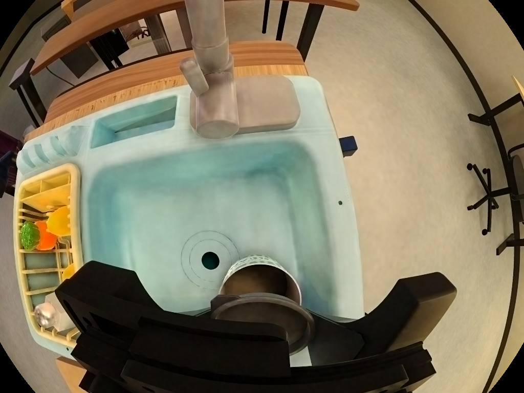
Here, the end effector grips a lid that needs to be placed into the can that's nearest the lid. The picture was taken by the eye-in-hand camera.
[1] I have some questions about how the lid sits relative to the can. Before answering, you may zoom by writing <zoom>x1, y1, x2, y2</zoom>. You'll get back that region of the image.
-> <zoom>180, 233, 340, 393</zoom>
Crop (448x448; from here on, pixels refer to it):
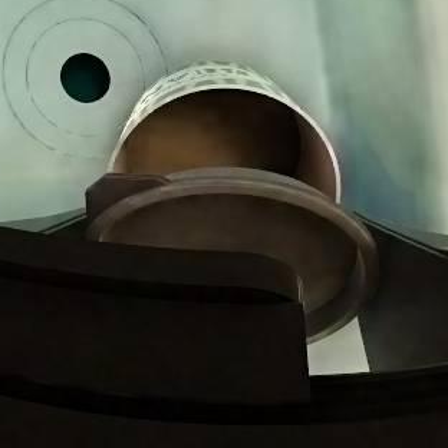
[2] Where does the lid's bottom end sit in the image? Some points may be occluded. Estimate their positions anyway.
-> (229, 255)
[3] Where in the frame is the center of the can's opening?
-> (224, 197)
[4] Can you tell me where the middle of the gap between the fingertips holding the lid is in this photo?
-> (226, 223)
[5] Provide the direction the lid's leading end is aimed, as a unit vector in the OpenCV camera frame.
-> [0.04, -0.25, 0.97]
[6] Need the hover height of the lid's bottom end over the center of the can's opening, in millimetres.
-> 20.9 mm
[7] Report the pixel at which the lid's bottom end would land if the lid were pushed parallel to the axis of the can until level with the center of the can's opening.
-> (223, 223)
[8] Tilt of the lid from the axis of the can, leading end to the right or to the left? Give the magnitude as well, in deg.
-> Right, 10°
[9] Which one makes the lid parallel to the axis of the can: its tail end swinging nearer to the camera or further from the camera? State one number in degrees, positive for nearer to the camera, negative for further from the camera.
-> 23
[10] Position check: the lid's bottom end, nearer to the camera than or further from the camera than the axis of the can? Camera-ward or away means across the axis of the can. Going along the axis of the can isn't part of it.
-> Further
